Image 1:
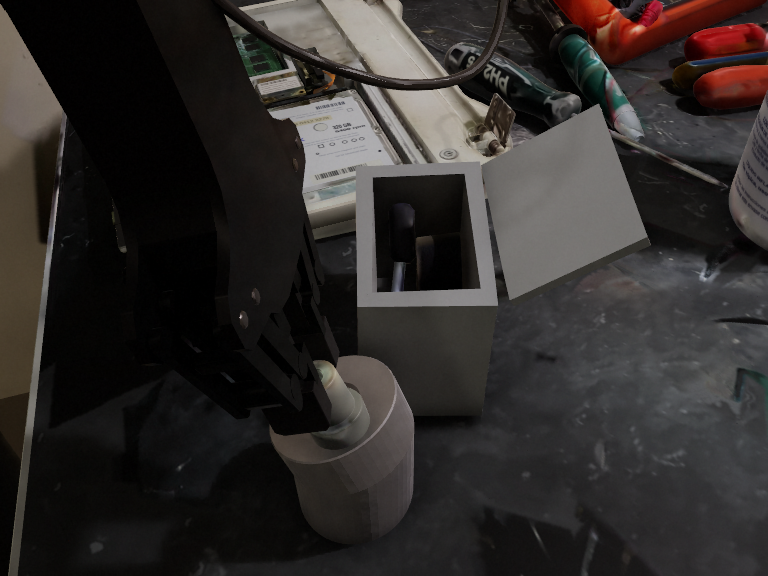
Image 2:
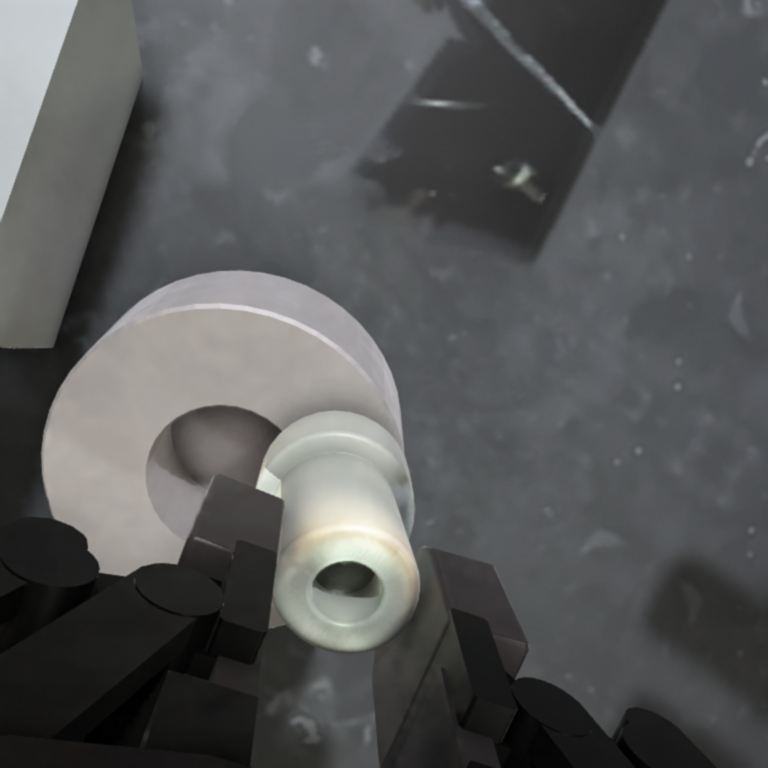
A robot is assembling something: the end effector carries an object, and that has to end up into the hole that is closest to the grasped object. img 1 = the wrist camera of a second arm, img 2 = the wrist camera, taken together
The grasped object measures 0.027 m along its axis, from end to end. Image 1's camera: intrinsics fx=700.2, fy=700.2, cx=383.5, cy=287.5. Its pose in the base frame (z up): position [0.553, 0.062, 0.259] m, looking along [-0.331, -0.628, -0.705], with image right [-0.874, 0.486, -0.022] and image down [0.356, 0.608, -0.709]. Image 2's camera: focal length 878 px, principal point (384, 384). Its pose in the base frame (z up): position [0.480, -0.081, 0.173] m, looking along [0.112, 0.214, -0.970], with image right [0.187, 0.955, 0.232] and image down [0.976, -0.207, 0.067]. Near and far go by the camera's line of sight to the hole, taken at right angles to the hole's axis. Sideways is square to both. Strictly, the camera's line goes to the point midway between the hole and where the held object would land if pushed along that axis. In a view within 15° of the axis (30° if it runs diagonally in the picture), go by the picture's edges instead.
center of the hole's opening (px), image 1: (331, 405)
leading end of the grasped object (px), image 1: (340, 426)
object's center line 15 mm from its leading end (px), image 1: (328, 396)
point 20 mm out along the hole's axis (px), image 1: (308, 367)
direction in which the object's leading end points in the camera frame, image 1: [0.24, 0.77, 0.59]
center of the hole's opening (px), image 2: (224, 481)
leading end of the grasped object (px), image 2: (334, 484)
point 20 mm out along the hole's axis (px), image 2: (197, 558)
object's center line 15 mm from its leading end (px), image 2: (333, 529)
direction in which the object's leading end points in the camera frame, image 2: [-0.05, -0.24, 0.97]
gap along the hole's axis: 0.0030 m
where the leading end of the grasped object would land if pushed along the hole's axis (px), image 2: (335, 474)
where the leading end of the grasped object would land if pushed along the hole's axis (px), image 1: (344, 431)
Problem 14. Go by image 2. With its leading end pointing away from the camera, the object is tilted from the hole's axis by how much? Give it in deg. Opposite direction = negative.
+6
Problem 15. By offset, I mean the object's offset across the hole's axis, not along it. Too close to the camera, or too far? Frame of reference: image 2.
Too close.
